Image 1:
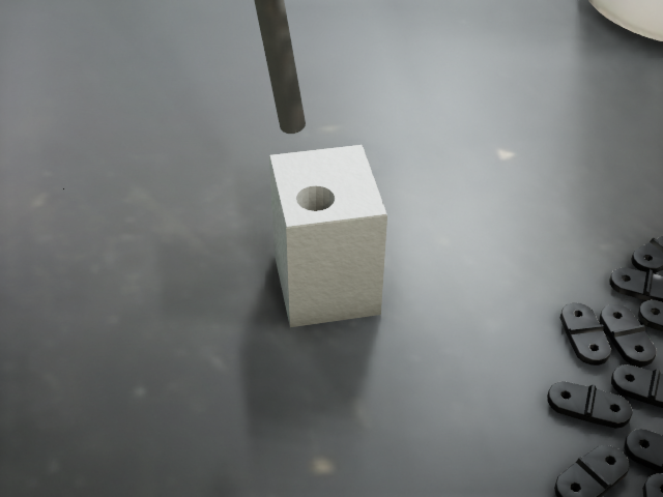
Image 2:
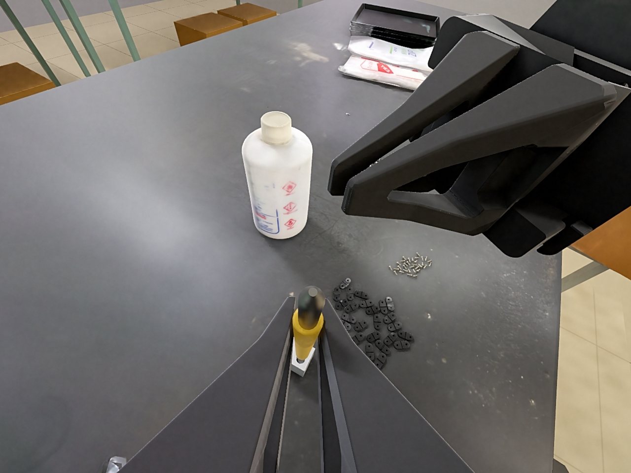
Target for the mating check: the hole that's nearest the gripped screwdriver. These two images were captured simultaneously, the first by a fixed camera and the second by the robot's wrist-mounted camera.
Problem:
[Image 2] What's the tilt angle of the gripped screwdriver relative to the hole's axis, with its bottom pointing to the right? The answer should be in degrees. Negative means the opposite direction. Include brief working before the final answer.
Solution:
Bottom at (301, 360)
50 mm back along its center line: (301, 356)
If it were straight, that would be at (303, 348)
The difference has a component of 1.3 px to the left
At about 1.11 px/mm, that's 1.3 / 1.11 = 1.2 mm
Its upper end leans asin(1.2 / 50) = 1° that way, so its bottom points to the right
So: 1
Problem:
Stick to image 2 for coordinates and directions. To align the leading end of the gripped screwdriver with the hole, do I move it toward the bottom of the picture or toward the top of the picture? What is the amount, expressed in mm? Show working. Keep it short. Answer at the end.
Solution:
Bottom at (301, 360), hole at (300, 358)
Gap along the axis ≈ 26.8 mm
Pushed straight in, it lands at (300, 364)
Its miss has a component of 6.2 px toward the bottom of the picture
Scale that way ≈ 0.95 px/mm
Offset = 6.2 / 0.95 = 6.5 mm
So: 6.5 mm up
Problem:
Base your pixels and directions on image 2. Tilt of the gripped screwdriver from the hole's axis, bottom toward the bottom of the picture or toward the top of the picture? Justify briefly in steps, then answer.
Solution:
Bottom at (301, 360)
50 mm back along its center line: (301, 356)
If it were straight, that would be at (303, 348)
The difference has a component of 8.0 px toward the bottom of the picture
At about 1.19 px/mm, that's 8.0 / 1.19 = 6.7 mm
Its upper end leans asin(6.7 / 50) = 8° that way, so its bottom points toward the top of the picture
So: up
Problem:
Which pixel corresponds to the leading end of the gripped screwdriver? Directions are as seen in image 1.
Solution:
(293, 126)
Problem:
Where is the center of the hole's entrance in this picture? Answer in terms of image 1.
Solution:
(315, 198)
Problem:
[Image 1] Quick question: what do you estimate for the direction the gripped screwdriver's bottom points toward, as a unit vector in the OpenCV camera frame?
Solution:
[0.11, 0.67, 0.73]
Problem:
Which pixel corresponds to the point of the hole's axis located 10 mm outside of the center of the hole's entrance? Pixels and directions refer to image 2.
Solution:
(301, 356)
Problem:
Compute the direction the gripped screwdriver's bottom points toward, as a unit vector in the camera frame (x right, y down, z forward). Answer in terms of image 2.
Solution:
[-0.06, 0.48, 0.88]
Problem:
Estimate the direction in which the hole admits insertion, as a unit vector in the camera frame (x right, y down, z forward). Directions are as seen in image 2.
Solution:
[-0.08, 0.59, 0.80]
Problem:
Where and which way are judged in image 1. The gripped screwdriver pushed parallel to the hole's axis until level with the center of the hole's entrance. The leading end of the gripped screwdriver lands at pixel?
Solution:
(295, 207)
